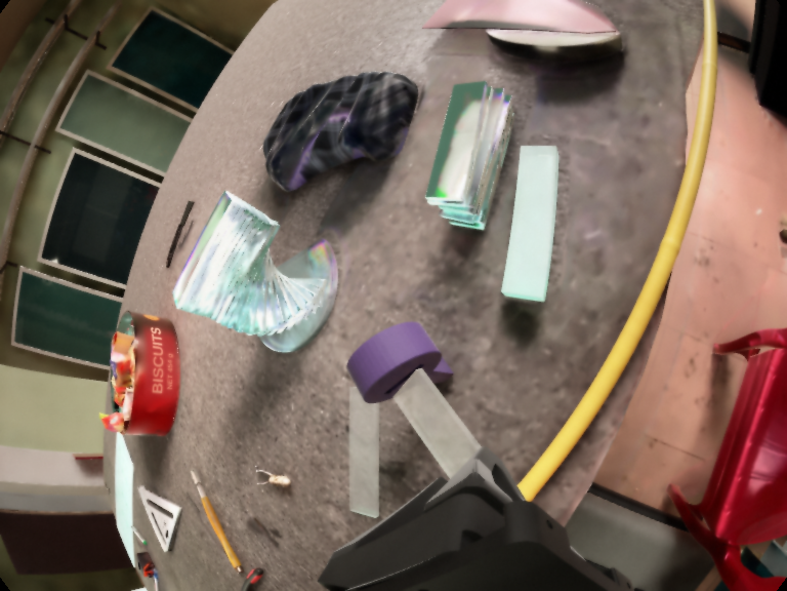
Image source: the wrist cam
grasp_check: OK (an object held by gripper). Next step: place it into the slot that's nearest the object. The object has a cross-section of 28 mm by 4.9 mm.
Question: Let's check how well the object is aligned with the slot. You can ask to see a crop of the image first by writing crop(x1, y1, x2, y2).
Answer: crop(350, 340, 490, 480)
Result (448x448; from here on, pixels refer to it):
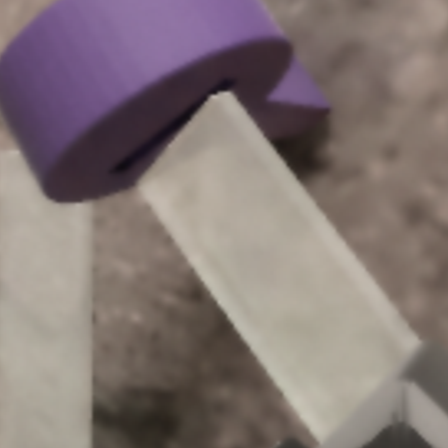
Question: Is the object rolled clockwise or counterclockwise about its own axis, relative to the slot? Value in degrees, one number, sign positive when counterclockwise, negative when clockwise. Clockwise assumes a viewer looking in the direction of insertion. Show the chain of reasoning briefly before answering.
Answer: Across its leading end, its midline runs from (143, 181) to (220, 91)
Matched to the slot, that would run from (128, 185) to (235, 89)
So it's rolled about 18° counterclockwise
=> 18
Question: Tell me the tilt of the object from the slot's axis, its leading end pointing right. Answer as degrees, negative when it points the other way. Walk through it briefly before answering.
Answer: Leading end at (180, 138)
50 mm back along its center line: (346, 365)
If it were straight, that would be at (332, 374)
The difference has a component of 16.5 px right
At about 6.03 px/mm, that's 16.5 / 6.03 = 2.7 mm
Its back end leans asin(2.7 / 50) = 3° that way, so its leading end points left
=> -3
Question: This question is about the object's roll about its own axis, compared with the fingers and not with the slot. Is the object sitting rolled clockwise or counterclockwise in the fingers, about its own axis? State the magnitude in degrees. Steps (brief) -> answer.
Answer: Across its leading end, its midline runs from (143, 181) to (220, 91)
Square in the fingers, that would run from (128, 185) to (234, 89)
So it's rolled about 18° counterclockwise
=> counterclockwise, 18°
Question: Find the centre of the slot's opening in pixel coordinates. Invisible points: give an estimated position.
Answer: (172, 127)
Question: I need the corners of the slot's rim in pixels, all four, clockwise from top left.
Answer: (106, 172), (224, 78), (239, 79), (124, 171)
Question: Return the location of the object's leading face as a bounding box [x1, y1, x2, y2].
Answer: [134, 88, 230, 184]
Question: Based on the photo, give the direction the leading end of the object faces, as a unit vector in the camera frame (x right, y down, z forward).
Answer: [-0.53, -0.68, 0.50]
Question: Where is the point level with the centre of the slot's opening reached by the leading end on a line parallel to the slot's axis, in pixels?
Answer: (173, 127)
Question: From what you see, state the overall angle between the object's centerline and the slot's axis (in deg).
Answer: 3°
